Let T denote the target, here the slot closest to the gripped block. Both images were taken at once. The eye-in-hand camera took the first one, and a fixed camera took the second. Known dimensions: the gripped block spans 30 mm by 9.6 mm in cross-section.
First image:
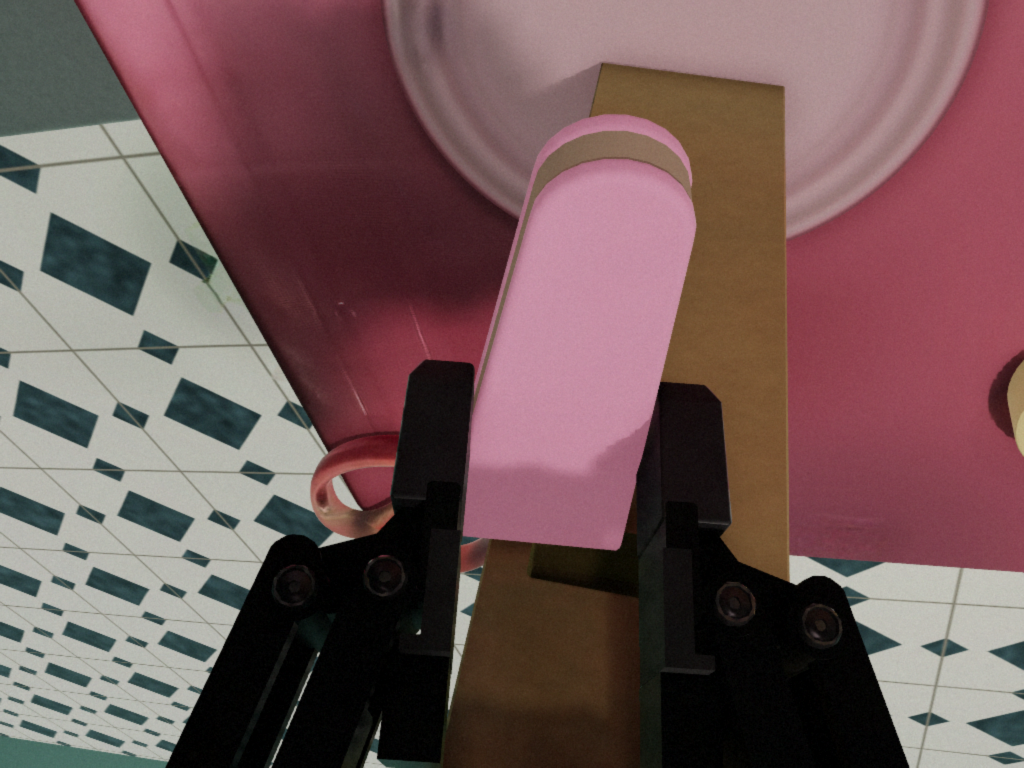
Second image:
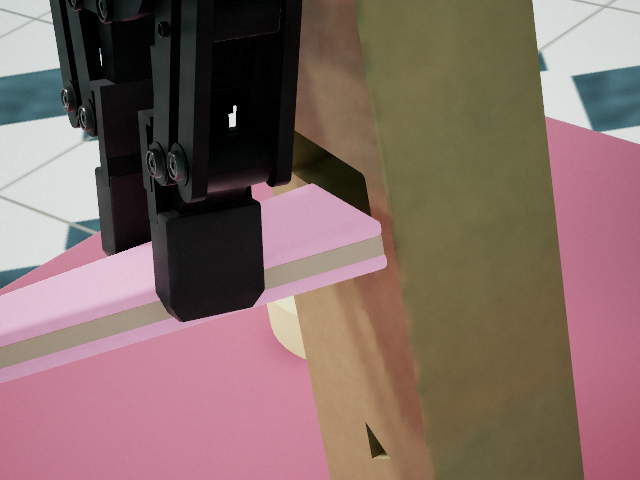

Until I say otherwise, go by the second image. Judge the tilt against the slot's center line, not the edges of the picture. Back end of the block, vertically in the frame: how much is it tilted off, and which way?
5°, up
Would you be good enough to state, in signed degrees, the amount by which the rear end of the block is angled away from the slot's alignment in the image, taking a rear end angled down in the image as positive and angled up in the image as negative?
-5°
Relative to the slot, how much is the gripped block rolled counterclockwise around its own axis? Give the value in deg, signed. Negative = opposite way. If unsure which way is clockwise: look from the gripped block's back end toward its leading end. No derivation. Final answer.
8
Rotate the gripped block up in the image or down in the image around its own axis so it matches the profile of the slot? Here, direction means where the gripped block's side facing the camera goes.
down
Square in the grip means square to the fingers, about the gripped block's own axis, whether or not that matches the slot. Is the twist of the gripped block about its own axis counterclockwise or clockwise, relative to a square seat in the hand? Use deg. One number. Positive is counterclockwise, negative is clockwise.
-1
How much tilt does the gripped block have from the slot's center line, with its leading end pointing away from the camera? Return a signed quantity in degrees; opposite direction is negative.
-3
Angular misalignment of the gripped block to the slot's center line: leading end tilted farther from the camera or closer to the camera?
closer
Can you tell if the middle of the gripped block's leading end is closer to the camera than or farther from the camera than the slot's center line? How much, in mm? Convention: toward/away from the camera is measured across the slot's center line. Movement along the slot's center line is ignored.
closer, 13.1 mm
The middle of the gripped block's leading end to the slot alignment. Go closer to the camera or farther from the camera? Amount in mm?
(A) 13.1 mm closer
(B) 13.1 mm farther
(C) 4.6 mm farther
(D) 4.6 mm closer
B
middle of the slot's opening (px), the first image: (624,562)
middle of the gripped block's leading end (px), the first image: (531,518)
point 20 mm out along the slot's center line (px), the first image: (641,501)
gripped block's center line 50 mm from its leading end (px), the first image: (581,339)
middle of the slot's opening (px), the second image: (326,173)
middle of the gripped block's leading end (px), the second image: (351,223)
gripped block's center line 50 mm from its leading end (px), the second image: (106,303)
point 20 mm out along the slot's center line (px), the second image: (239,210)
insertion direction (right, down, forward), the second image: [0.85, -0.38, 0.37]
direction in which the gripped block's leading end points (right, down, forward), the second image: [0.90, -0.29, 0.33]
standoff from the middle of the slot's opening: 4.9 mm
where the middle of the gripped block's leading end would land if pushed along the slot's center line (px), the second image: (372,213)
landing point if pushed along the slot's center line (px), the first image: (530,533)
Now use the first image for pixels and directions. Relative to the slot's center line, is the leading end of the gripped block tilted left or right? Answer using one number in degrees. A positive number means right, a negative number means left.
-5
